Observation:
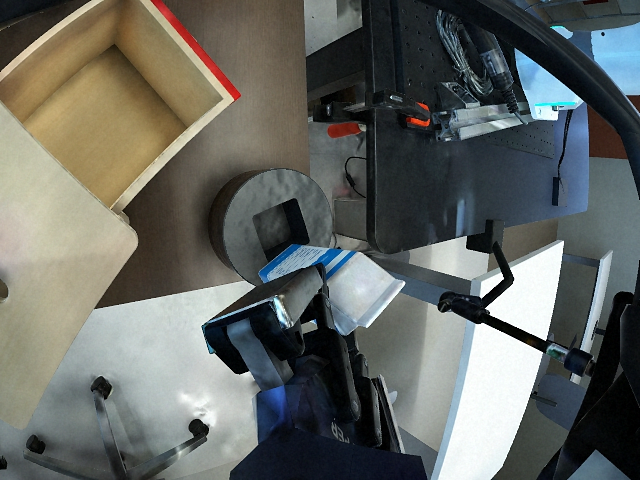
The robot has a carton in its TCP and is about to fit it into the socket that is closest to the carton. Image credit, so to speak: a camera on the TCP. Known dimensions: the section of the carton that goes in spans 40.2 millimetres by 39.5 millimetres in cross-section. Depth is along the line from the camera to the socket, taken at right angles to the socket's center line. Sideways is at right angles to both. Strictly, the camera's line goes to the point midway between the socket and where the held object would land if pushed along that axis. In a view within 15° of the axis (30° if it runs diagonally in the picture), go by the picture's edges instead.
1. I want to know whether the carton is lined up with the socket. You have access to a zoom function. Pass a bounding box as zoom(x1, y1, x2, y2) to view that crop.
zoom(170, 120, 420, 370)
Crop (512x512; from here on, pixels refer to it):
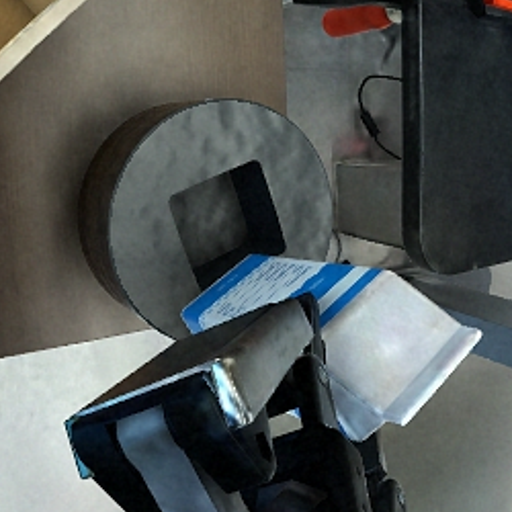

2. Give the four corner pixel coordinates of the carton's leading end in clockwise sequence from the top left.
[176, 312], [251, 250], [295, 326], [227, 388]

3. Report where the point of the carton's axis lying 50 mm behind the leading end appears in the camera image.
[317, 341]

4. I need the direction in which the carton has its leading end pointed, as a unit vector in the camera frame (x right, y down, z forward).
[-0.60, -0.05, 0.80]

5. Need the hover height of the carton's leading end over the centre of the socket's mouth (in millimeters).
15 mm

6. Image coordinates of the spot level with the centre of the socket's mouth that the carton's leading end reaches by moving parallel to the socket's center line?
[221, 310]

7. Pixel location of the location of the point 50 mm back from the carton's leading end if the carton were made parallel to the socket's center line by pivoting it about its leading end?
[310, 356]

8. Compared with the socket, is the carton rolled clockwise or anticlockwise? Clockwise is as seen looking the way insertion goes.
anticlockwise

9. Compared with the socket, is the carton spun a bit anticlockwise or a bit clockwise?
anticlockwise

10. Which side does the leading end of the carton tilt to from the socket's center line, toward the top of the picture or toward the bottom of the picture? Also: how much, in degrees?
down, 6°

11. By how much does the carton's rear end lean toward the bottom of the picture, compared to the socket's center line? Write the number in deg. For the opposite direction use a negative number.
-6
